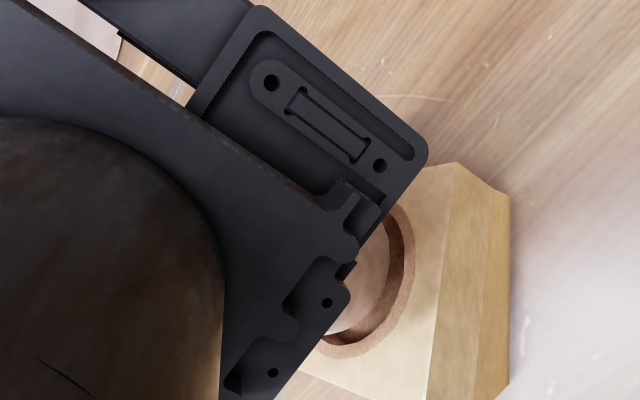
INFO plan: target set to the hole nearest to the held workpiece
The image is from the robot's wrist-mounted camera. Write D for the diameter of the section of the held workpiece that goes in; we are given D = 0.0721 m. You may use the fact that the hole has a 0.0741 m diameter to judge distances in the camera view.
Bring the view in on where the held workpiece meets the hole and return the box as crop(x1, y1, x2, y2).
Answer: crop(190, 100, 480, 390)
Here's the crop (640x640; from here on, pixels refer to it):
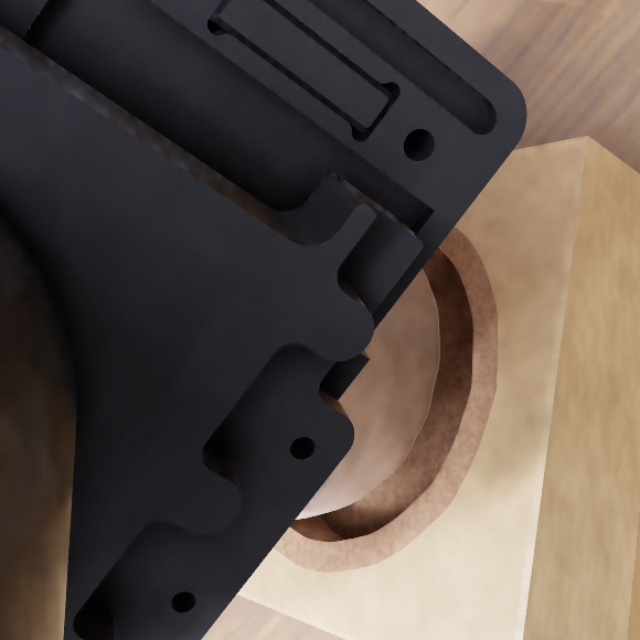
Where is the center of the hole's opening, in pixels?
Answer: (346,374)
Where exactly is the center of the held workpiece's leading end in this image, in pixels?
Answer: (298,354)
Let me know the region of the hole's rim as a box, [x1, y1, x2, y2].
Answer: [246, 227, 473, 540]
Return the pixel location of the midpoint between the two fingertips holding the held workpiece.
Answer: (134,266)
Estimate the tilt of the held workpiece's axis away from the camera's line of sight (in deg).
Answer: 34
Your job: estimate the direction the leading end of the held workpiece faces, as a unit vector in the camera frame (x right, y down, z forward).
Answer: [0.55, 0.29, 0.79]
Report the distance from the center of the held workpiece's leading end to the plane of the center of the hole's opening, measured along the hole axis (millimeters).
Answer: 12
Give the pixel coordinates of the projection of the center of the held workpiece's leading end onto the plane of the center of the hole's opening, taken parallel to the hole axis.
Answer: (336,368)
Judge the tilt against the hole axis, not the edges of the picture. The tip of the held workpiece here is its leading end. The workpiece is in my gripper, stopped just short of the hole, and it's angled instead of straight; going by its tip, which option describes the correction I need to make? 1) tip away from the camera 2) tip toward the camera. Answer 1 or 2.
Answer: 2
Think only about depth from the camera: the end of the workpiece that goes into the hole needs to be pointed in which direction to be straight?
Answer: Toward the camera
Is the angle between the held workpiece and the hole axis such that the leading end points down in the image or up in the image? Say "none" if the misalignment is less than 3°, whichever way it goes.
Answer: none
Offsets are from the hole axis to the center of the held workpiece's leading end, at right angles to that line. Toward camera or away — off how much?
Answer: 4 mm away from the camera.
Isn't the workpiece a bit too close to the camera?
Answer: No
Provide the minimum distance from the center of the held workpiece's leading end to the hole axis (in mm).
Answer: 4
